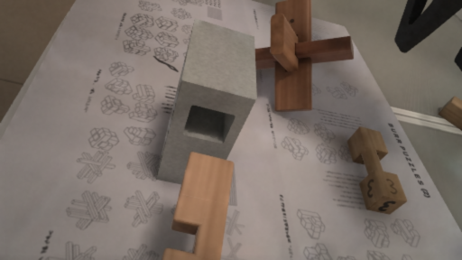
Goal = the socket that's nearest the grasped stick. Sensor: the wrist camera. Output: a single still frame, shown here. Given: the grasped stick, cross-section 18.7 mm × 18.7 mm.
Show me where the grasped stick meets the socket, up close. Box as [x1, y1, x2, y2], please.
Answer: [60, 20, 300, 260]
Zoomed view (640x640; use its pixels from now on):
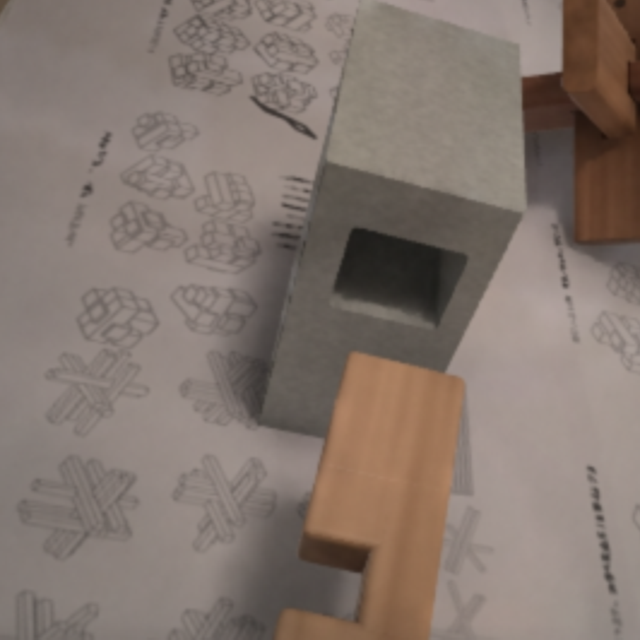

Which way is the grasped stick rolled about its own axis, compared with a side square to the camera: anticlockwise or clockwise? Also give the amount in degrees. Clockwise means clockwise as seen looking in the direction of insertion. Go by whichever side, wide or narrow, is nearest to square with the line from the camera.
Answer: Clockwise, 4°

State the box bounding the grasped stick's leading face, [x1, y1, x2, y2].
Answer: [333, 346, 467, 439]

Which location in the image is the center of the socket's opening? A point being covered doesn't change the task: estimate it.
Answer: (396, 281)

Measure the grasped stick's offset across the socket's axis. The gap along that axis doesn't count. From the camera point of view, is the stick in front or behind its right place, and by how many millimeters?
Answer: Behind, 4.7 mm

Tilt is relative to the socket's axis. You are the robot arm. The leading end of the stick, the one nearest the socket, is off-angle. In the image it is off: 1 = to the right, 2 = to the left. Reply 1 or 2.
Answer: 1

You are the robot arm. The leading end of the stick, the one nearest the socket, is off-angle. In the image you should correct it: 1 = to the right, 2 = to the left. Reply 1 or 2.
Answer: 2

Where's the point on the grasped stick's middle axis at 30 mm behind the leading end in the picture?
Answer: (362, 570)

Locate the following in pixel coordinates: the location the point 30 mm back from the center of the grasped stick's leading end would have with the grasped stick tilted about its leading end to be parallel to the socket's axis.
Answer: (381, 570)

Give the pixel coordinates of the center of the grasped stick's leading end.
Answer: (397, 395)

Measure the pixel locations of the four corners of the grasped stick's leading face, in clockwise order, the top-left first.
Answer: (349, 346), (467, 375), (441, 439), (333, 413)

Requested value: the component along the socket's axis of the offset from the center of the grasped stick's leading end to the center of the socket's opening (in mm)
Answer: 20.9 mm

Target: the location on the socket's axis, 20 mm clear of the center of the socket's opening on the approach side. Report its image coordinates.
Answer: (386, 371)

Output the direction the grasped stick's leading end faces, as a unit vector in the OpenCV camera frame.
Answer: [0.12, -0.72, 0.68]

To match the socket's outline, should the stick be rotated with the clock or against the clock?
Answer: with

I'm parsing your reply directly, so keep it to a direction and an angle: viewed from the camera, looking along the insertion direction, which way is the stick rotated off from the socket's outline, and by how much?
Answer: counterclockwise 4°

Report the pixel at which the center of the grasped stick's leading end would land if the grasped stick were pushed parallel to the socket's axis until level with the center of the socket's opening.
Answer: (406, 301)

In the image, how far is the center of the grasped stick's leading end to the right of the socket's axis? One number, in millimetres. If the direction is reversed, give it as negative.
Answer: 2.1
